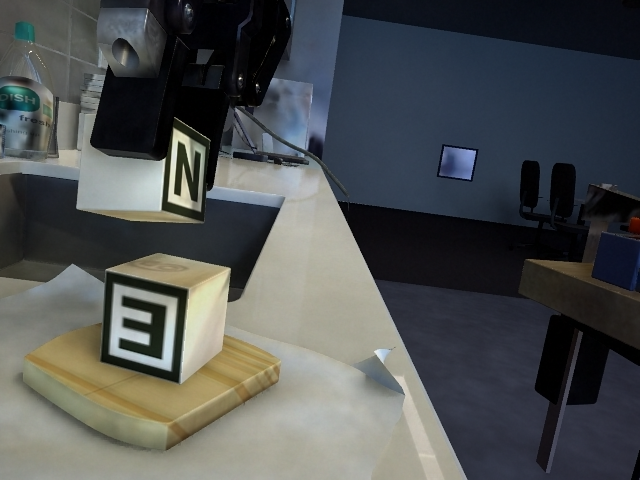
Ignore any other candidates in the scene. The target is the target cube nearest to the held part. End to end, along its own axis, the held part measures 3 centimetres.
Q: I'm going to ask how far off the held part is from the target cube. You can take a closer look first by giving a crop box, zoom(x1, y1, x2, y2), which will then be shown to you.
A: zoom(40, 110, 370, 440)
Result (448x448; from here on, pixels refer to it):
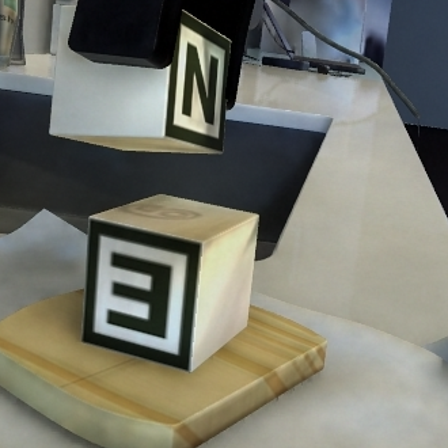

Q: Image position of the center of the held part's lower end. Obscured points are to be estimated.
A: (141, 145)

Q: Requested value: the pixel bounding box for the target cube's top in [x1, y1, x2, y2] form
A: [85, 192, 261, 241]

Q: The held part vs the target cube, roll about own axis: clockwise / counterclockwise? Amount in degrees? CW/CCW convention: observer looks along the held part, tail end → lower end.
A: 0.4° counterclockwise

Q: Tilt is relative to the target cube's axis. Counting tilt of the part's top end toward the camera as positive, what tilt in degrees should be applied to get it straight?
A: 15.8°

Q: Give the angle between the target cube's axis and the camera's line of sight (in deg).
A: 74.4

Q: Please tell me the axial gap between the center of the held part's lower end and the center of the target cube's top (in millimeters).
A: 14.2

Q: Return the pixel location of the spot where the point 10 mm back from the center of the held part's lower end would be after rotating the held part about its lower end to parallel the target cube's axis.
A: (144, 104)

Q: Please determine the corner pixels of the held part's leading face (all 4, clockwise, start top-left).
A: (47, 134), (163, 138), (223, 154), (123, 150)

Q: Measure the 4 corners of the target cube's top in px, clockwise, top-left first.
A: (85, 215), (159, 192), (261, 214), (203, 241)

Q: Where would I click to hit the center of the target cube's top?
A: (179, 214)

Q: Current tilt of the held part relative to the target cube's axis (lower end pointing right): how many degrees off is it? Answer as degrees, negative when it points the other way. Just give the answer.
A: -0.4

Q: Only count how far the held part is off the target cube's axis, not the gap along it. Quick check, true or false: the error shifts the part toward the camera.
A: False

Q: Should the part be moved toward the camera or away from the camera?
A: toward the camera

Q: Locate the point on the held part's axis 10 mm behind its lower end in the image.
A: (145, 105)

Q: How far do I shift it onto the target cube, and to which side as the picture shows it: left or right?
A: 10.0 mm to the right

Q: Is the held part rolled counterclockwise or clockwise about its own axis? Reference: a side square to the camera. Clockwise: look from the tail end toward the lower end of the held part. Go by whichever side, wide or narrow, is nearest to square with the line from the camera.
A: Clockwise

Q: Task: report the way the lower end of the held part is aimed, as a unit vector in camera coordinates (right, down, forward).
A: [-0.06, 1.00, -0.08]

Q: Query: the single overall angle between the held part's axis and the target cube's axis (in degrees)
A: 15.8
